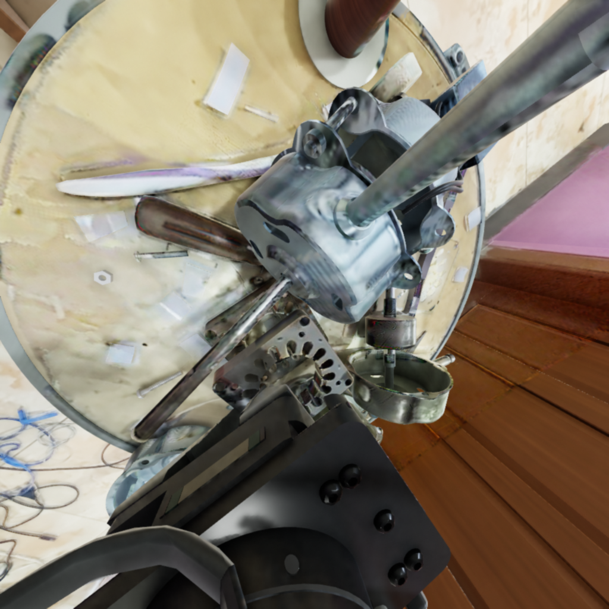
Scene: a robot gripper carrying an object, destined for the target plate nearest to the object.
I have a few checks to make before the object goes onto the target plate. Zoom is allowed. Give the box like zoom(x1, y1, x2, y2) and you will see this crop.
zoom(140, 240, 400, 500)
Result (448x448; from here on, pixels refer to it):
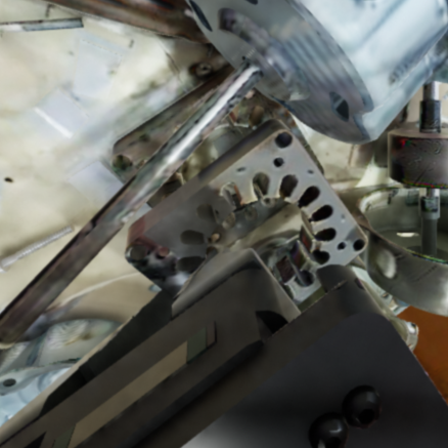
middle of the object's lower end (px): (253, 230)
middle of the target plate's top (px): (230, 170)
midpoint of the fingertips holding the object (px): (204, 278)
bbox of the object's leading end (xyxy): [119, 113, 358, 329]
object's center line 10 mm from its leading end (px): (259, 244)
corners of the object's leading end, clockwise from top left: (119, 232), (276, 113), (358, 228), (234, 329)
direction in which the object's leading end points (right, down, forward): [-0.32, -0.29, 0.90]
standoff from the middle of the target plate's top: 21.2 mm
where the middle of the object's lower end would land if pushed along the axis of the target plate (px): (242, 202)
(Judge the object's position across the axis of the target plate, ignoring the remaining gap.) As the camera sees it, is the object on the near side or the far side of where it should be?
the far side
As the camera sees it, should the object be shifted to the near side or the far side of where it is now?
the near side
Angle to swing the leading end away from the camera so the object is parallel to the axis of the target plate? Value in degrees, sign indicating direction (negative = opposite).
-3.8
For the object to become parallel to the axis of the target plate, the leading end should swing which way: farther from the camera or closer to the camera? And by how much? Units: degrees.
3.8° closer
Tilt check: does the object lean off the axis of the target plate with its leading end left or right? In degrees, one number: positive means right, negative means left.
0.2
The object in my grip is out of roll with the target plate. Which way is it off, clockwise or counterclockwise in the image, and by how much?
Counterclockwise, by 2.8°.
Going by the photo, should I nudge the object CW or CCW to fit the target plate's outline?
Nudge it 2.8° CW.
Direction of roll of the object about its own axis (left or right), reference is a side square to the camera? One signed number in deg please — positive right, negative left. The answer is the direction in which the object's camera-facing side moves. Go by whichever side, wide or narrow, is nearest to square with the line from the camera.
-16.1
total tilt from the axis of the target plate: 3.8°
